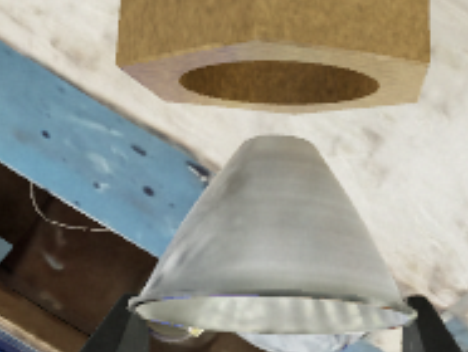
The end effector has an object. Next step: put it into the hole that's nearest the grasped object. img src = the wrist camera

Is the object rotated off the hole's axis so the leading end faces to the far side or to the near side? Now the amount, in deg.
12 degrees to the far side

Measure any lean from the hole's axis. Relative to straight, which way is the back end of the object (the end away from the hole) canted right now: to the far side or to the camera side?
Camera side

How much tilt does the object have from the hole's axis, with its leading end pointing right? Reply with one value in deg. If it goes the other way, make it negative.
1

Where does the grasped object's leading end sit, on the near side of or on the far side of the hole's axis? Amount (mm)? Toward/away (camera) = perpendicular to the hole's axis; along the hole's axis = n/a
2 mm to the near side
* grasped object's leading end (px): (278, 148)
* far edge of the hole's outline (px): (278, 104)
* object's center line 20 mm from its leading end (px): (274, 256)
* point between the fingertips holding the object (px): (274, 315)
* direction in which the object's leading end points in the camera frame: [0.03, -0.96, 0.27]
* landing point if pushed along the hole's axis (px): (280, 83)
